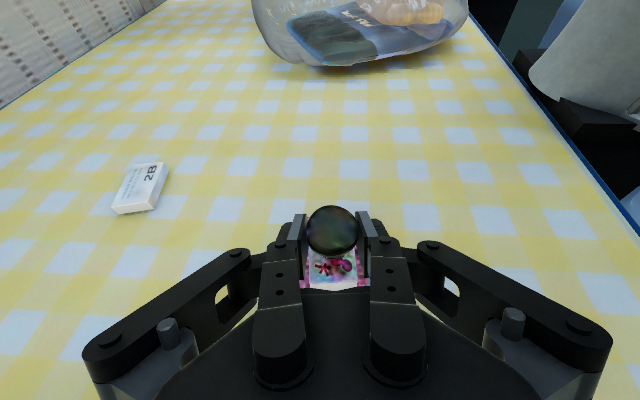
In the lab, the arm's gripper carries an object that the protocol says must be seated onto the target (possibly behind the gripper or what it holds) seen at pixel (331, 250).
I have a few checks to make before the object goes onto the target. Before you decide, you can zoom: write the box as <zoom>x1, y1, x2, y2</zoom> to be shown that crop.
<zoom>270, 200, 400, 330</zoom>
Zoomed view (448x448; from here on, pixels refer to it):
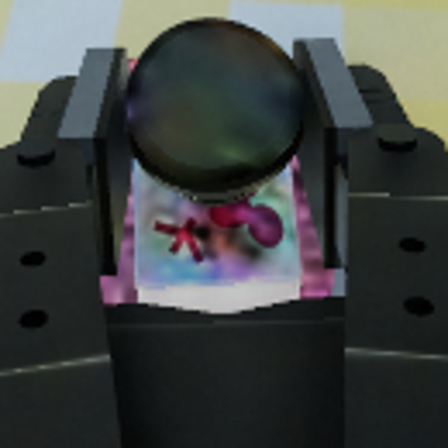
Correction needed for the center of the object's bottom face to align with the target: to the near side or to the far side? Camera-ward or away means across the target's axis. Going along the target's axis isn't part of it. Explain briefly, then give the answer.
Lower end at [212, 152], target at [212, 175]
Gap along the axis ≈ 5.4 mm
Pushed straight on, it lands at [212, 166]
Its miss has a component of 8.7 px to the far side
Scale that way ≈ 4.66 px/mm
Offset = 8.7 / 4.66 = 1.9 mm
So: near side
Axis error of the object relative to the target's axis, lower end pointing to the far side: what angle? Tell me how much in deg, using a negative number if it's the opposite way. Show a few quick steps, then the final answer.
Lower end at [212, 152]
20 mm back along its center line: [211, 113]
If it were straight, that would be at [210, 93]
The difference has a component of 18.5 px to the near side
At about 4.99 px/mm, that's 18.5 / 4.99 = 3.7 mm
Its rear end leans asin(3.7 / 20) = 11° that way, so its lower end points to the far side
So: +11
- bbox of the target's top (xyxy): [132, 79, 305, 287]
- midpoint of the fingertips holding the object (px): [212, 110]
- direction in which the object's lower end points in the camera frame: [0.05, 0.48, 0.88]
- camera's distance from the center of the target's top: 17.8 cm
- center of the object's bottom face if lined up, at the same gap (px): [211, 161]
